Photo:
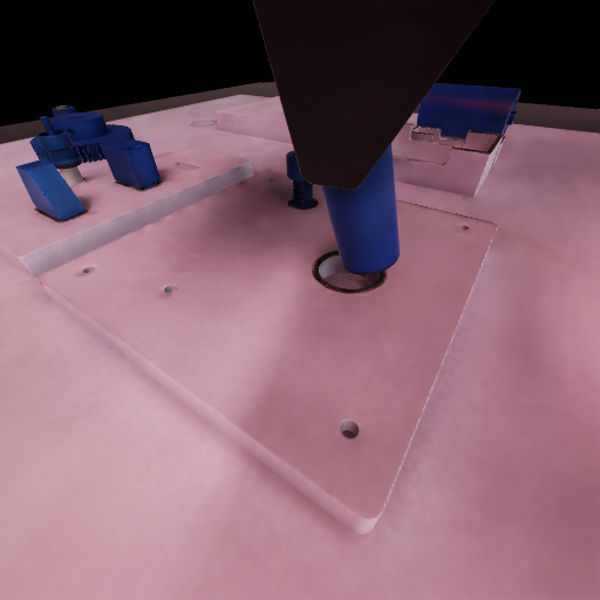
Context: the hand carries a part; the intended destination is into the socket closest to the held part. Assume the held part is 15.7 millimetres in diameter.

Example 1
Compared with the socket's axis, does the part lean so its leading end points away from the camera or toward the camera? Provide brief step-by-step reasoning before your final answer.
If it were straight, the part would be seen about 57° from end-on
It's seen about 49° from end-on
Its back end leans 57 - 49 = 8° toward the camera, so its leading end points away from the camera
Answer: away
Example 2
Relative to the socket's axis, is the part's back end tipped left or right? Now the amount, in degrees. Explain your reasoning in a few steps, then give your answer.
Leading end at (369, 255)
20 mm back along its center line: (358, 189)
If it were straight, that would be at (382, 181)
The difference has a component of 22.5 px left
At about 4.49 px/mm, that's 22.5 / 4.49 = 5.0 mm
Its back end leans asin(5.0 / 20) = 14° that way, so its leading end points right
Answer: 14° left
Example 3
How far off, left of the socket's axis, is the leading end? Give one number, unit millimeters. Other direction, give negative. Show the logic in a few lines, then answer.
Leading end at (369, 255), socket at (349, 269)
Gap along the axis ≈ 8.6 mm
Pushed straight in, it lands at (365, 280)
Its miss has a component of 17.9 px right
Scale that way ≈ 3.42 px/mm
Offset = 17.9 / 3.42 = 5.2 mm
Answer: -5.2
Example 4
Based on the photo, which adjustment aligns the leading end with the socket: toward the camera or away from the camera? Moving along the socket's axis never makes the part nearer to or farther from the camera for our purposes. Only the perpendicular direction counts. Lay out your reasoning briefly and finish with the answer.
Leading end at (369, 255), socket at (349, 269)
Gap along the axis ≈ 8.6 mm
Pushed straight in, it lands at (365, 280)
Its miss has a component of 8.8 px toward the camera
Scale that way ≈ 2.02 px/mm
Offset = 8.8 / 2.02 = 4.4 mm
Answer: away
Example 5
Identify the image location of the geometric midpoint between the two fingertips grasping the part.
(343, 162)
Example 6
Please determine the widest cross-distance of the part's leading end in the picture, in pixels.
59
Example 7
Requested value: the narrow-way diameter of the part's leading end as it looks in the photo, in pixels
38
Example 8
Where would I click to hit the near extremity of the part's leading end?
(368, 276)
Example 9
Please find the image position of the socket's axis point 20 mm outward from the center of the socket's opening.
(356, 207)
